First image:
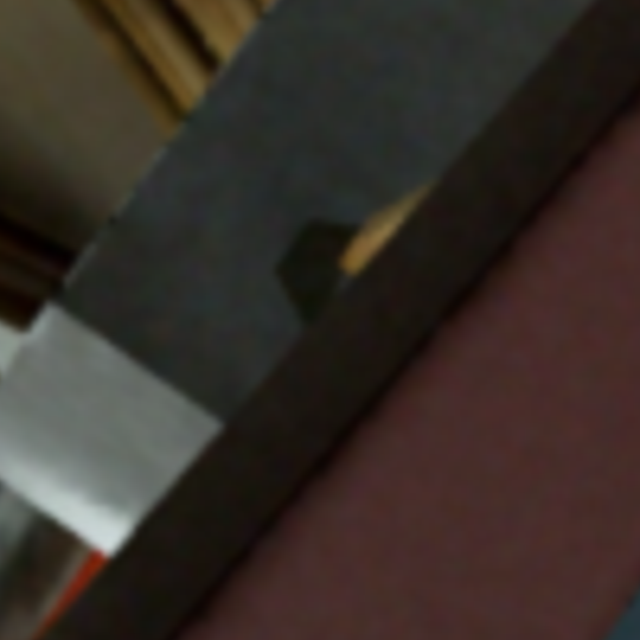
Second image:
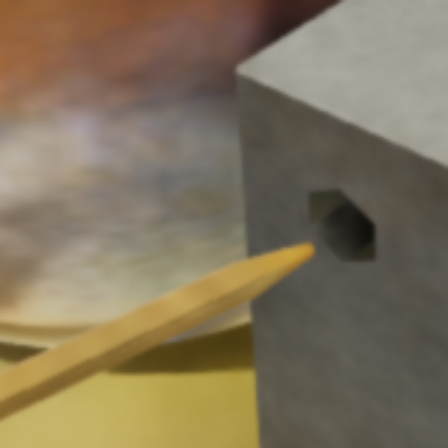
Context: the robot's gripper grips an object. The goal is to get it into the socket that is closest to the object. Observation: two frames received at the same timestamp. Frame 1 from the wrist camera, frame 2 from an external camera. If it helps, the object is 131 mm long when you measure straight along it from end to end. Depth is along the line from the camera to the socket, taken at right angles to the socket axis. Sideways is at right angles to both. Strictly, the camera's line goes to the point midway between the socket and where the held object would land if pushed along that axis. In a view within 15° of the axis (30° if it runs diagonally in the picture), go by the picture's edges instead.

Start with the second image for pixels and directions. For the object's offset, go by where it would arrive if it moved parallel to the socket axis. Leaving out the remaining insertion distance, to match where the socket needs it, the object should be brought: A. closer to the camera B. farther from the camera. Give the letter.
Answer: B

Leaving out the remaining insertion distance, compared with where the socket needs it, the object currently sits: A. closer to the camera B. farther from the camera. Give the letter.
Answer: A

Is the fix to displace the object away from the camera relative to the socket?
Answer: Yes

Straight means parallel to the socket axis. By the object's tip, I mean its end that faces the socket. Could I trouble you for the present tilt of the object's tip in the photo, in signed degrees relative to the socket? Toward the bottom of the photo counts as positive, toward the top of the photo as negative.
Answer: +7.3°
